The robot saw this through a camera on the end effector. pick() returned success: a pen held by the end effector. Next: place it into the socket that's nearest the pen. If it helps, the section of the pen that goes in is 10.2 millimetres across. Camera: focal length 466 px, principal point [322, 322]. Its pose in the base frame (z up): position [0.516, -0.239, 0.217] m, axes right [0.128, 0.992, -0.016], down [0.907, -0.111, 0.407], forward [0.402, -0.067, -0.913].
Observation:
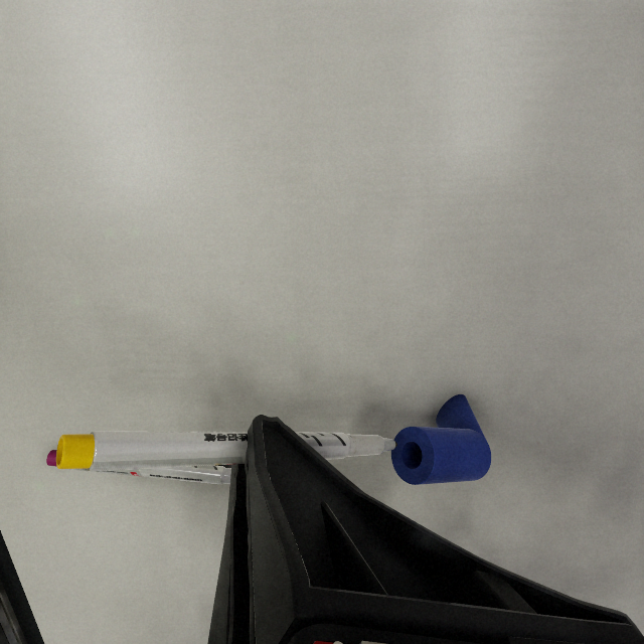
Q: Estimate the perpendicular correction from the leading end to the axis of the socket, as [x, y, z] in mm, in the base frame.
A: [0.9, 4.2, 6.7]

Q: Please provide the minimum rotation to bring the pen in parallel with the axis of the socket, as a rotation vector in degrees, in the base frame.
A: [0, -1, -1]

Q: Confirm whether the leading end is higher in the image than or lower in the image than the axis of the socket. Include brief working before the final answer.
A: Leading end at [396, 444], socket at [411, 455]
Gap along the axis ≈ 2.4 mm
Pushed straight in, it lands at [399, 444]
Its miss has a component of 10.8 px up in the image
Scale that way ≈ 2.38 px/mm
Offset = 10.8 / 2.38 = 4.5 mm
Answer: higher

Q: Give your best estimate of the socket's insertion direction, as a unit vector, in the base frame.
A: [0.50, 0.71, -0.50]

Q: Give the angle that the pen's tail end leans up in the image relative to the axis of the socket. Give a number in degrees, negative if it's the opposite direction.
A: -1

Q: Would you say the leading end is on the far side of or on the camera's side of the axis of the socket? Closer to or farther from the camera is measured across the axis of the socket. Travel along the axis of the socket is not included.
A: far side

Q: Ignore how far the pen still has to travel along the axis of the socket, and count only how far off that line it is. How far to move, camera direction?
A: 6.5 mm toward the camera.

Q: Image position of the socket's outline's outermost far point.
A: [401, 455]

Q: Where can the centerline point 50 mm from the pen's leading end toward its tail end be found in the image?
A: [304, 446]

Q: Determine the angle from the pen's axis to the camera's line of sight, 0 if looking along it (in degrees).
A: 42 deg

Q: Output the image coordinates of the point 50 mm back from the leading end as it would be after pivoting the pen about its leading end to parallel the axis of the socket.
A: [305, 443]
